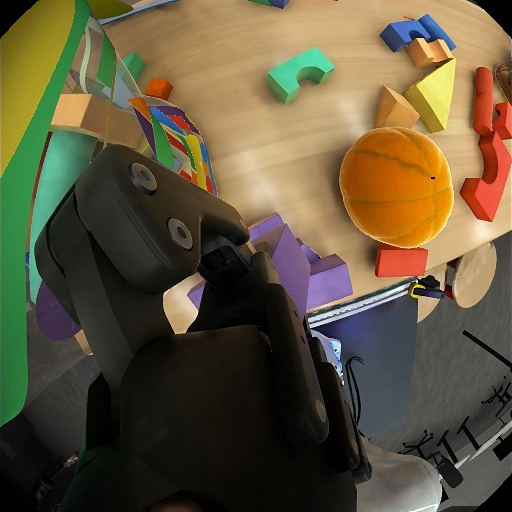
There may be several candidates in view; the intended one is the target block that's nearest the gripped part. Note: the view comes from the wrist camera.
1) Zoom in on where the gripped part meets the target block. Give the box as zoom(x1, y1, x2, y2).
zoom(190, 180, 340, 330)
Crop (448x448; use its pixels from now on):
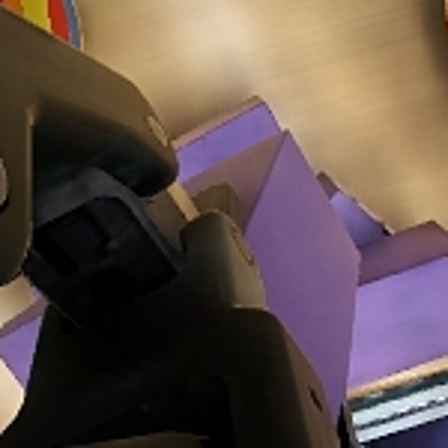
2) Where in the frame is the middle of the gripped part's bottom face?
[195, 253]
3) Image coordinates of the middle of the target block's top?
[199, 194]
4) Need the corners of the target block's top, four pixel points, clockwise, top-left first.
[86, 200], [265, 99], [314, 189], [137, 284]
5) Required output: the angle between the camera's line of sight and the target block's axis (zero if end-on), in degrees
12°
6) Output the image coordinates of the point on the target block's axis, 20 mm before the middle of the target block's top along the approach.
[199, 207]
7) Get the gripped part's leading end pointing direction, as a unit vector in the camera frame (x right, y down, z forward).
[0.25, -0.43, 0.87]
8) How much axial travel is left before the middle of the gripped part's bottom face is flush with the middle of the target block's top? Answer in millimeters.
Can't tell exactly when looking along the axis: probably 69 to 96 mm. A look from the side would settle it.
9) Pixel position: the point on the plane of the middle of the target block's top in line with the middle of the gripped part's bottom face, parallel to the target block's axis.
[198, 187]
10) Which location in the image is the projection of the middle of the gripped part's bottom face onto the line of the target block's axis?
[198, 263]
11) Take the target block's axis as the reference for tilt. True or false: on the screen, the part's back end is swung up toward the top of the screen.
False
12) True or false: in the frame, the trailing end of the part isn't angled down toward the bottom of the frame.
False
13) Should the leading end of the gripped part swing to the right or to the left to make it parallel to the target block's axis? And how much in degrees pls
Left, 14°
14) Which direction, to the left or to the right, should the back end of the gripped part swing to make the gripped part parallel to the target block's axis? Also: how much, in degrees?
Right, 14°
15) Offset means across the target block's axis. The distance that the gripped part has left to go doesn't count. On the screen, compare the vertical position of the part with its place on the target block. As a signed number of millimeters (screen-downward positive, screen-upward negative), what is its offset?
-2.8 mm
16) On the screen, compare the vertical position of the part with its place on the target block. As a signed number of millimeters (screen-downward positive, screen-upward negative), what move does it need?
+2.8 mm
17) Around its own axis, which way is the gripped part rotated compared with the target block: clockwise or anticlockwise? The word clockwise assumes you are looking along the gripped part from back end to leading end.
Anticlockwise
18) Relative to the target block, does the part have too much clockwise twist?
No.
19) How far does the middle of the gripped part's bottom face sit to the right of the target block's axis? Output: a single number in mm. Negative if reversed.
-0.6
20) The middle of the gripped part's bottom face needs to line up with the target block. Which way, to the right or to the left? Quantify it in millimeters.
Right, 0.6 mm
